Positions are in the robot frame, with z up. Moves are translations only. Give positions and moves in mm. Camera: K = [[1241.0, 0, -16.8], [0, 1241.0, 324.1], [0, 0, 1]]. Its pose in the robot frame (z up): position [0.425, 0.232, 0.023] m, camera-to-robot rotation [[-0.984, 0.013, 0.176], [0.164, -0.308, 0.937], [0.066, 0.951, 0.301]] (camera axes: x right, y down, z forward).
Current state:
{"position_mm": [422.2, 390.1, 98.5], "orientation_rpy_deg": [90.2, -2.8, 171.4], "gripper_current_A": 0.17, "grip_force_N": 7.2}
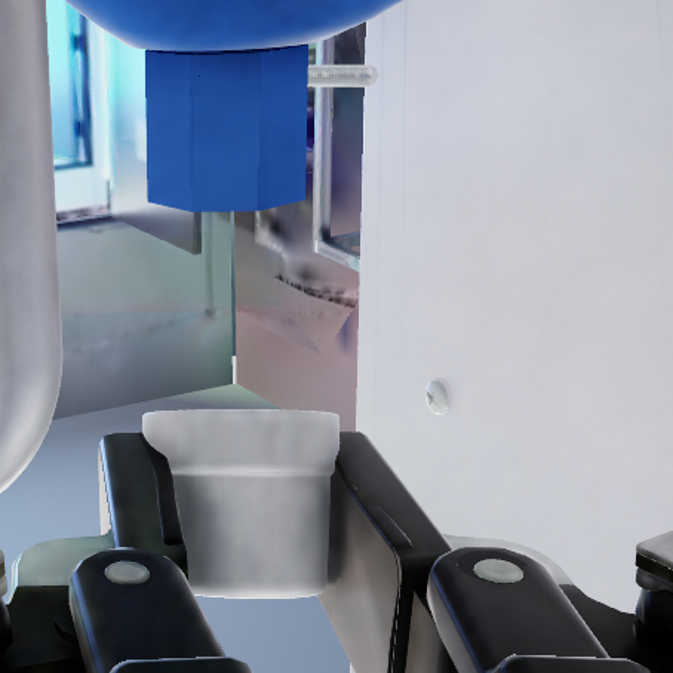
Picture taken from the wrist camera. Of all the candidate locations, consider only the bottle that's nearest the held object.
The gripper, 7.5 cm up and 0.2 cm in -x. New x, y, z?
[420.2, 390.1, 173.5]
